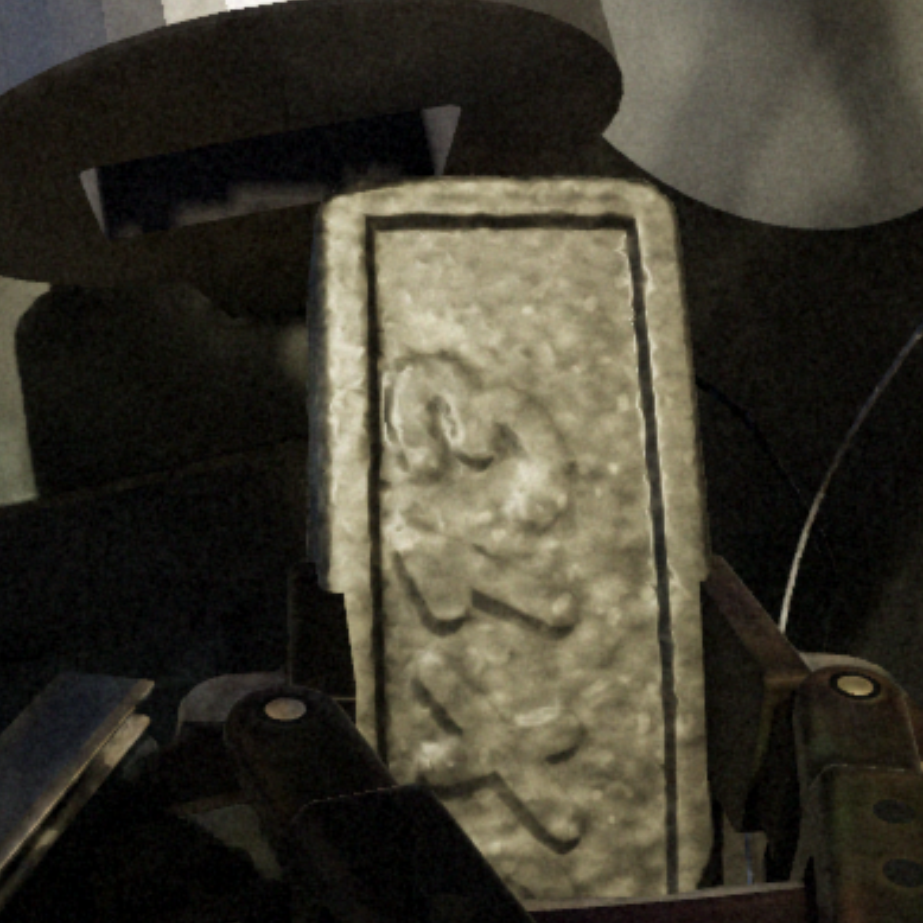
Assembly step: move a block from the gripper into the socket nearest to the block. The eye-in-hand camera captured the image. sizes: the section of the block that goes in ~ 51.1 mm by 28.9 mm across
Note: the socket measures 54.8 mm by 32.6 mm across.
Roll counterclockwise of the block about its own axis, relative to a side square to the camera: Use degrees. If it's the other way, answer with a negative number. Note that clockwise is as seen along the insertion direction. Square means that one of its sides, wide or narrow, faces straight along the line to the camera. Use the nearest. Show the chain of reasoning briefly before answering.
Across its leading end, its midline runs from (332, 208) to (629, 211)
Square to the camera, that would run from (333, 218) to (633, 201)
So it's rolled about 10° clockwise
Answer: -10

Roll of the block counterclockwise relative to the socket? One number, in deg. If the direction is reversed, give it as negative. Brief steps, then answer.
Across its leading end, its midline runs from (332, 208) to (629, 211)
Matched to the socket, that would run from (332, 209) to (630, 210)
So it's rolled about 1° clockwise
Answer: -1

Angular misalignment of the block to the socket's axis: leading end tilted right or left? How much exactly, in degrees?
9° right

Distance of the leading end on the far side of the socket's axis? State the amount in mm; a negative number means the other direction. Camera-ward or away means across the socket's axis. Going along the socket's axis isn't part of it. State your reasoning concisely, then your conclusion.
Leading end at (483, 208), socket at (271, 174)
Gap along the axis ≈ 11.9 mm
Pushed straight in, it lands at (466, 134)
Its miss has a component of 0.4 px to the near side
Scale that way ≈ 2.31 px/mm
Offset = 0.4 / 2.31 = 0.2 mm
Answer: -0.2

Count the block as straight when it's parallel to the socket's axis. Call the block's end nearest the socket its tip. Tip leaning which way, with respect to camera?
Away from the camera.

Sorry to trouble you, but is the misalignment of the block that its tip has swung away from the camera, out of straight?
Yes
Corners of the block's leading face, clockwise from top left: (336, 165), (655, 171), (607, 246), (329, 245)
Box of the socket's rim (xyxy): [71, 103, 463, 240]
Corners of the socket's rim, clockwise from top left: (71, 171), (463, 103), (439, 181), (106, 240)
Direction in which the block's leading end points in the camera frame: [-0.02, -0.98, 0.18]
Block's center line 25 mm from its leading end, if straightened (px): (520, 373)
